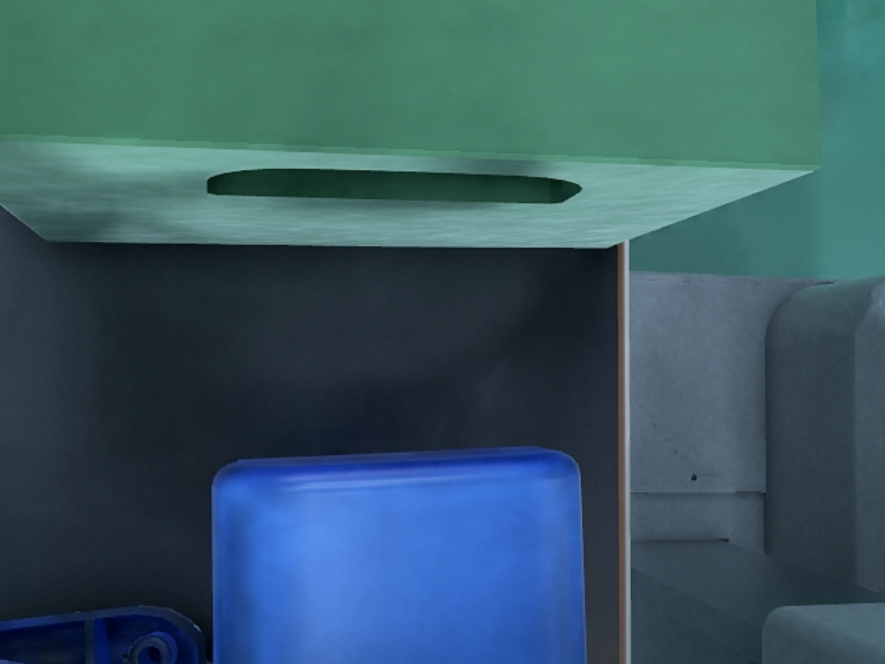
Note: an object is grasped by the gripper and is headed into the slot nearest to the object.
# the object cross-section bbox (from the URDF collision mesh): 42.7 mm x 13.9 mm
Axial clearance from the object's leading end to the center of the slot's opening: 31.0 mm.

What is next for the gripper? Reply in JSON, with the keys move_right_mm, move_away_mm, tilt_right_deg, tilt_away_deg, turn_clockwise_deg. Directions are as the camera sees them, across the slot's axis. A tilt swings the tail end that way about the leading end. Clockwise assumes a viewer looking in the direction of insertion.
{"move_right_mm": -0.1, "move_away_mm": 0.1, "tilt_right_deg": 0, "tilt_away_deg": 0, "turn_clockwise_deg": -4}
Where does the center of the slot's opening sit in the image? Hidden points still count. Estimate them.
(402, 186)
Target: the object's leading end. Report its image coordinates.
(407, 455)
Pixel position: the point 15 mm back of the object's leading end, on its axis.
(410, 589)
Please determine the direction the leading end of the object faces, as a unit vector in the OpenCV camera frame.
[-0.03, -1.00, 0.06]
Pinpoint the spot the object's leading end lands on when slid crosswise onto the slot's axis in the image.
(406, 455)
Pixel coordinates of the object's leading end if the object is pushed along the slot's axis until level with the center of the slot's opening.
(402, 186)
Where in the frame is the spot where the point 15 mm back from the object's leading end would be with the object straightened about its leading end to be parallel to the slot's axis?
(409, 589)
